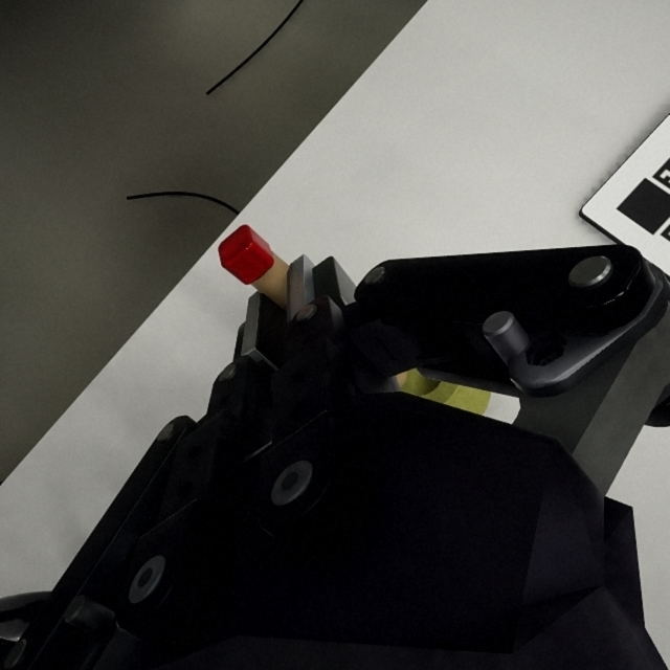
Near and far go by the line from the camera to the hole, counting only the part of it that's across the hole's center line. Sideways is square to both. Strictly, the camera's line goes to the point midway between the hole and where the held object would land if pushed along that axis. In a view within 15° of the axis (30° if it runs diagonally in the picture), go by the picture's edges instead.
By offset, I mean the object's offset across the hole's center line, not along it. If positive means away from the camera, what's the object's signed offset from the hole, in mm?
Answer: -5 mm
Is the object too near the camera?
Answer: Yes
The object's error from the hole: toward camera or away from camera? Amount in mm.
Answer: Toward camera, 5 mm.
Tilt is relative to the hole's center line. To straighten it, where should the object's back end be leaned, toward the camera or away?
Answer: It should be leaned away from the camera.
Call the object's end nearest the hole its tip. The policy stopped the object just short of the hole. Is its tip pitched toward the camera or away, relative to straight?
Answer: Its tip is pitched away from the camera.
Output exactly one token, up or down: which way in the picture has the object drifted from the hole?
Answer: down
